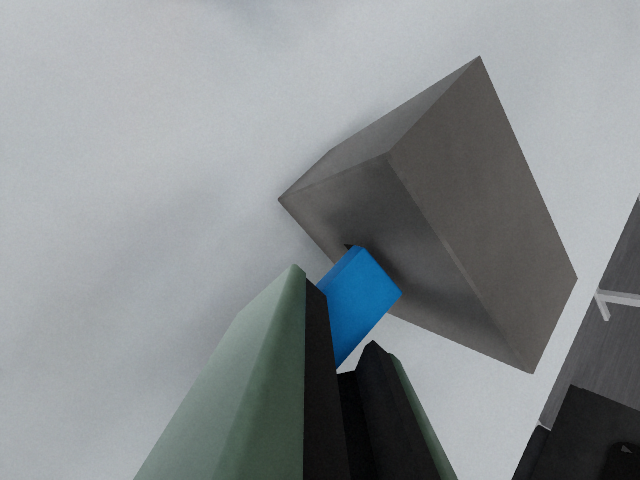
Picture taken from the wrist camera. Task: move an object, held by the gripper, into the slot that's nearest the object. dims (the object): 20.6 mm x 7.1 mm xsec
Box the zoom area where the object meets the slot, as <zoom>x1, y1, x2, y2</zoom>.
<zoom>320, 180, 500, 360</zoom>
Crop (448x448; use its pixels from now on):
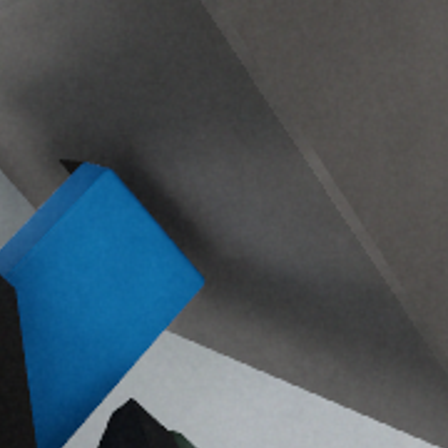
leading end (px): (146, 220)
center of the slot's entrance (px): (116, 212)
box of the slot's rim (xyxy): [57, 159, 175, 266]
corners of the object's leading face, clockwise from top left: (83, 159), (111, 166), (209, 281), (175, 266)
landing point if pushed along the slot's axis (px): (162, 199)
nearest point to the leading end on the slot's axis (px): (102, 230)
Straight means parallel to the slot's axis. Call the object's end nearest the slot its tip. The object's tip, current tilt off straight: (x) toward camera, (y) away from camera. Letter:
x
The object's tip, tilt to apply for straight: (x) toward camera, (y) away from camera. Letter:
y
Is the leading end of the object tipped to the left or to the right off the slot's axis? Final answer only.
right
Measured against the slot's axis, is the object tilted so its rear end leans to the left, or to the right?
left
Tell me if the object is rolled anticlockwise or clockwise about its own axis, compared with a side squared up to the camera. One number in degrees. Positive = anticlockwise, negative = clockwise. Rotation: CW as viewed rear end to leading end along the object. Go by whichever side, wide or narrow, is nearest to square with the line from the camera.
-31
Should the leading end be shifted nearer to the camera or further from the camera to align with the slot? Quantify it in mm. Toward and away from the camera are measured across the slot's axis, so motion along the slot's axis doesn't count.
further, 15 mm
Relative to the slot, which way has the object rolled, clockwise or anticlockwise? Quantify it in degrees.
anticlockwise, 2 degrees
